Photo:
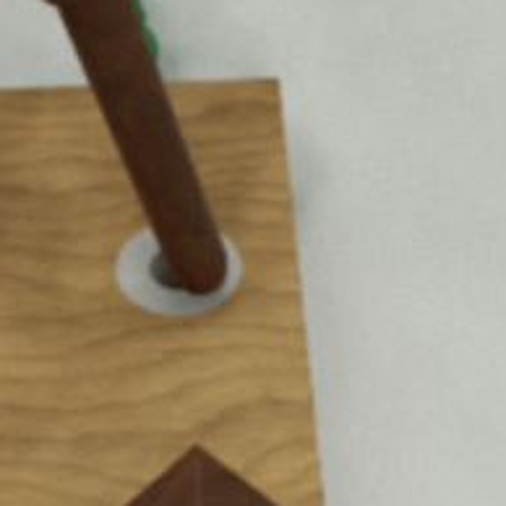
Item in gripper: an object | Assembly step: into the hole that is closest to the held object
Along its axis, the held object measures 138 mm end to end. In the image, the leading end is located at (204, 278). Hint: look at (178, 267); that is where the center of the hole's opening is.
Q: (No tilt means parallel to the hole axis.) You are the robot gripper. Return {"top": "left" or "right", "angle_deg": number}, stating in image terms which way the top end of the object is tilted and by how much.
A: {"top": "left", "angle_deg": 15}
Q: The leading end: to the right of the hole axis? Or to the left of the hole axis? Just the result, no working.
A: Right
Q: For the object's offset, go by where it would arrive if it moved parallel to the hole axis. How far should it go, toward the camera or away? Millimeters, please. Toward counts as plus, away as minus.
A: -6.1 mm
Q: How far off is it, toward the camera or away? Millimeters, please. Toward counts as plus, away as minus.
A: +6.1 mm
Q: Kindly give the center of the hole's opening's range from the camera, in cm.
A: 26.8 cm
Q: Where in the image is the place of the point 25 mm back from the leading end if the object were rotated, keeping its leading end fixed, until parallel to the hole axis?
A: (202, 172)
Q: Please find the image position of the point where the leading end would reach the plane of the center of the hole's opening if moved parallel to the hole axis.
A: (205, 291)
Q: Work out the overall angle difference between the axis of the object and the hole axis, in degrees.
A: 15
